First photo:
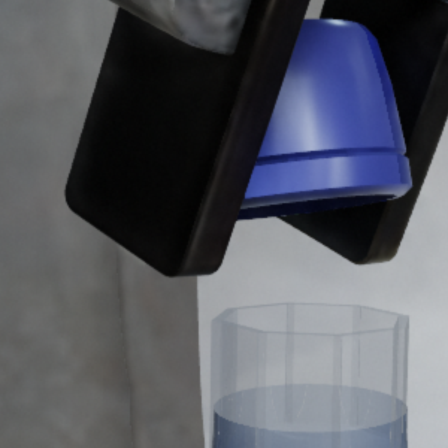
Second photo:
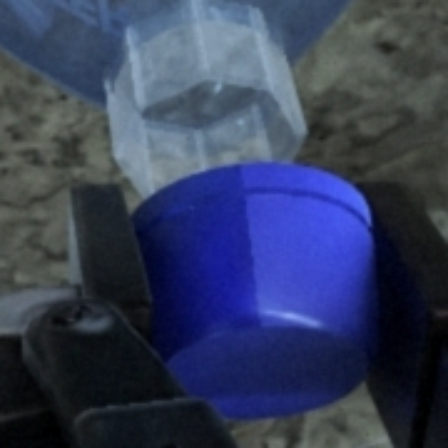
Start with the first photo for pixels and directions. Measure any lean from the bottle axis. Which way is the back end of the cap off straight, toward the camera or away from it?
Away from the camera, by 7.6°.
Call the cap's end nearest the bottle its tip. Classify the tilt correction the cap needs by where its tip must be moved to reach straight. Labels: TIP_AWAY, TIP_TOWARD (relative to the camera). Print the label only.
TIP_AWAY
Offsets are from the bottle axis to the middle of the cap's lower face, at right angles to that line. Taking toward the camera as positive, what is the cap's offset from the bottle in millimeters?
0.8 mm
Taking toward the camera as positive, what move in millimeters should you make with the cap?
-0.8 mm
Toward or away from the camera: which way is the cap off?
Toward the camera
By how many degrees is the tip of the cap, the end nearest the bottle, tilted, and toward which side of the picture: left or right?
8.2° to the right
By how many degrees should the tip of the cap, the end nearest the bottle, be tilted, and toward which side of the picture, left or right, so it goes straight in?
8.2° to the left
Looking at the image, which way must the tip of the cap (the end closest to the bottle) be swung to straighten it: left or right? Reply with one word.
left
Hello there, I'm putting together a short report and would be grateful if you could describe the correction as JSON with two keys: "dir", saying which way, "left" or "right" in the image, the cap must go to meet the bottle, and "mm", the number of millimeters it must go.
{"dir": "right", "mm": 3.3}
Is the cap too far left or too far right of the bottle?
left
